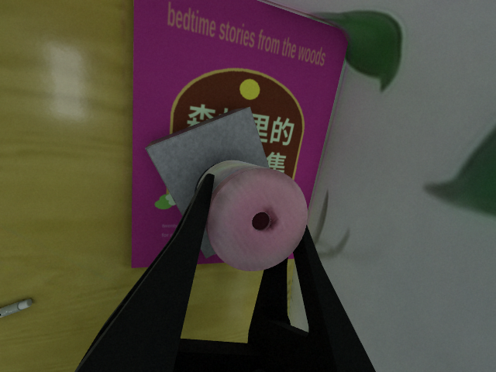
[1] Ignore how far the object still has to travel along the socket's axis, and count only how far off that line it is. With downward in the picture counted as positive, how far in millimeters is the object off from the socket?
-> -3.2 mm
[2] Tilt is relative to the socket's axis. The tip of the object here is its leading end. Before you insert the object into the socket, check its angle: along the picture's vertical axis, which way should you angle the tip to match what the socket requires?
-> Up
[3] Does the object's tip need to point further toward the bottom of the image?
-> No
